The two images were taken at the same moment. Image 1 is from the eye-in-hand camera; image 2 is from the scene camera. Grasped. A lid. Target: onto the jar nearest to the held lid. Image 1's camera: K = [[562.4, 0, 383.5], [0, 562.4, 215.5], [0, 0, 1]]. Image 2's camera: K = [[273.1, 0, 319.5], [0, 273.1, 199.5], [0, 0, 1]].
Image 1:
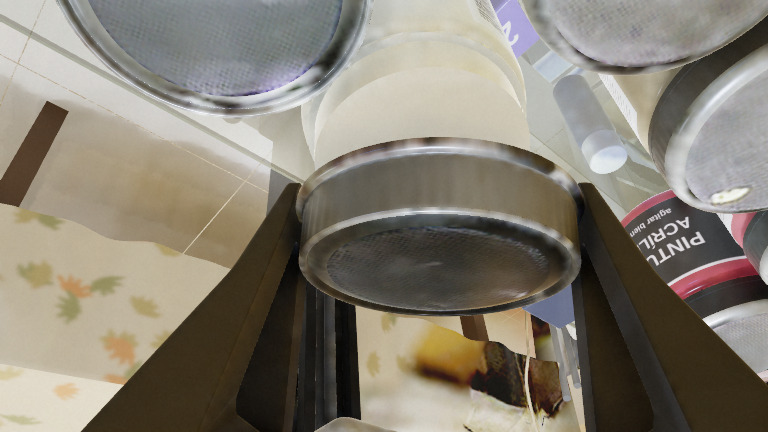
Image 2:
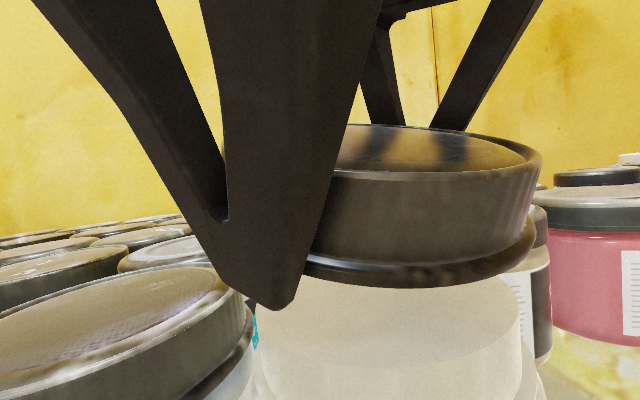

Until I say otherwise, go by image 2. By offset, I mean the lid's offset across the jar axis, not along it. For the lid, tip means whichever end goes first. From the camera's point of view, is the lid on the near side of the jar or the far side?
The far side.
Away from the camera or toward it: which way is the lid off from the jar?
away
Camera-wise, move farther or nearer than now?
Nearer
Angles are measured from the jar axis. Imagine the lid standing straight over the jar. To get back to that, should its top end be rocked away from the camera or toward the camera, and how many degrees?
Away from the camera, 14.9 degrees.
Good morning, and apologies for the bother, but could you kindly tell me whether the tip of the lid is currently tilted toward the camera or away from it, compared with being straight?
Away
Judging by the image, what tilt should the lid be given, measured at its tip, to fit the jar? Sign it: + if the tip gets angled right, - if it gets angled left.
9.8°
